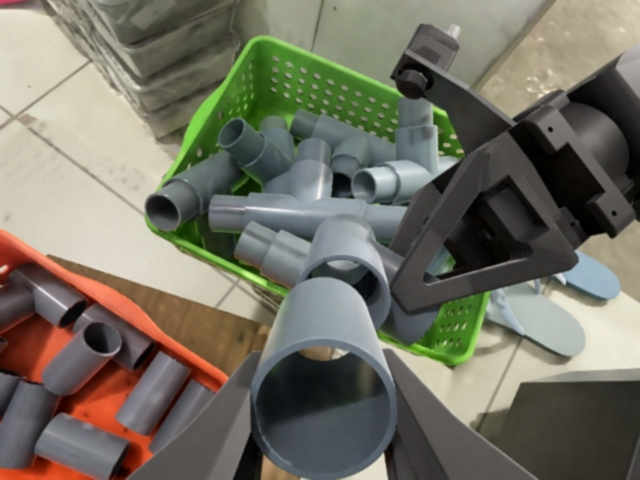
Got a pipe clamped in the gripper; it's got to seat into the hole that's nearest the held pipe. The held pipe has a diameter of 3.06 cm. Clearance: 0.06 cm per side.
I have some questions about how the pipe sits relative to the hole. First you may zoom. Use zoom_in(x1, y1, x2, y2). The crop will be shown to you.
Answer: zoom_in(180, 150, 510, 480)
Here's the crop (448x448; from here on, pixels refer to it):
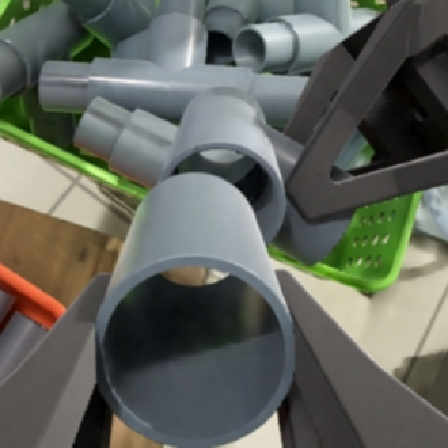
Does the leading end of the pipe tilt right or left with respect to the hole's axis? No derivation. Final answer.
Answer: left
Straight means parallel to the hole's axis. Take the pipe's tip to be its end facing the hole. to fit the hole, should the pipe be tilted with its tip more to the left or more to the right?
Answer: right
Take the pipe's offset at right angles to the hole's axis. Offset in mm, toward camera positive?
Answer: 1.4 mm
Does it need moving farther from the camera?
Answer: Yes.
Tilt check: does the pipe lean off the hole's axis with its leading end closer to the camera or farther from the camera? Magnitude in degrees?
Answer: farther, 6°
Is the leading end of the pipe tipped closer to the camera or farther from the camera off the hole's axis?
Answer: farther
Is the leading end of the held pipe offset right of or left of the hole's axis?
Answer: left
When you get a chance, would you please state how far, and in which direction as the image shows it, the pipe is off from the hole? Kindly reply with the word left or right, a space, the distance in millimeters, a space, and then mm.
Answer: left 5.9 mm
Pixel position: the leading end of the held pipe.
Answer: [194, 233]
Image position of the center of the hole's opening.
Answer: [219, 204]
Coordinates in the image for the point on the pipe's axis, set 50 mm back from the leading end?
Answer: [193, 333]
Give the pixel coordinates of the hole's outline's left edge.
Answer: [162, 198]
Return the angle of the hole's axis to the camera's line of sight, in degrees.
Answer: 21°
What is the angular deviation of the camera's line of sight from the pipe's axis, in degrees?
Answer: 18°
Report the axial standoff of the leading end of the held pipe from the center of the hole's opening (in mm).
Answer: 24.9 mm
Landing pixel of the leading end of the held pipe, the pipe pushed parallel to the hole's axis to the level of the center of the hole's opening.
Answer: [199, 197]
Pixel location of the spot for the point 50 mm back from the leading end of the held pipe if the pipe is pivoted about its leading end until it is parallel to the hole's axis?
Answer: [175, 363]
